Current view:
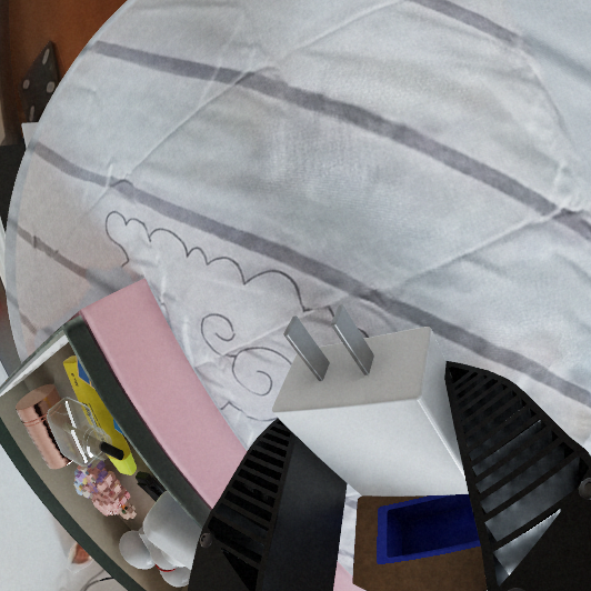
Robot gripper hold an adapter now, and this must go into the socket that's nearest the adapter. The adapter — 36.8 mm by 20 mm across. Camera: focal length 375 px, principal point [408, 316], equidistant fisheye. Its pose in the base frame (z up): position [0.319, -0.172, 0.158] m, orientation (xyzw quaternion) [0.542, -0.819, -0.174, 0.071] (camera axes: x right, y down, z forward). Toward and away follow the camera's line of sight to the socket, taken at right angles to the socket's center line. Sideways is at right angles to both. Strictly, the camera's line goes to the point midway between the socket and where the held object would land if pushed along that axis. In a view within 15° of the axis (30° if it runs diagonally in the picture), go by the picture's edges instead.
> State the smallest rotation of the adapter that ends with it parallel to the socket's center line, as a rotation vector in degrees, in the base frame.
[-1, 4, 3]

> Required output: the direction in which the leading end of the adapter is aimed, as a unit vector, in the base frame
[-0.95, 0.05, -0.30]

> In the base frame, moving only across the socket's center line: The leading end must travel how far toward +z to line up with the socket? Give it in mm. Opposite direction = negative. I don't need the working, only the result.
4.3

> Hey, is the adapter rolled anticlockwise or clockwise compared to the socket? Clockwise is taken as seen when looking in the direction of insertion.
Clockwise

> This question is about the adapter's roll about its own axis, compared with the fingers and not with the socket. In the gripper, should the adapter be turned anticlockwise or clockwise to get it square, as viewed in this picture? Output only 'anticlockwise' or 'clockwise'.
anticlockwise

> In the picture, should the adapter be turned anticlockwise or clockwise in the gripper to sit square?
anticlockwise

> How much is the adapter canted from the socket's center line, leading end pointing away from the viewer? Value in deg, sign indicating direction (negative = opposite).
5

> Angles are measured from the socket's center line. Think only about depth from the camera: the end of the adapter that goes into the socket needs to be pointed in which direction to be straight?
Toward the camera
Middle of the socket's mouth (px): [433, 524]
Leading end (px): [420, 467]
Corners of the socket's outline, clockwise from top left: [387, 510], [479, 487], [487, 538], [386, 558]
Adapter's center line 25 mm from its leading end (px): [386, 424]
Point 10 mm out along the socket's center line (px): [422, 514]
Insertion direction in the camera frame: [0.41, 0.76, 0.51]
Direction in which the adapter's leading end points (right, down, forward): [0.36, 0.73, 0.58]
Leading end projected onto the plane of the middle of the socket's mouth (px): [453, 508]
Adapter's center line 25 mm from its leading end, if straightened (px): [382, 420]
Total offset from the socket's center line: 9.5 mm
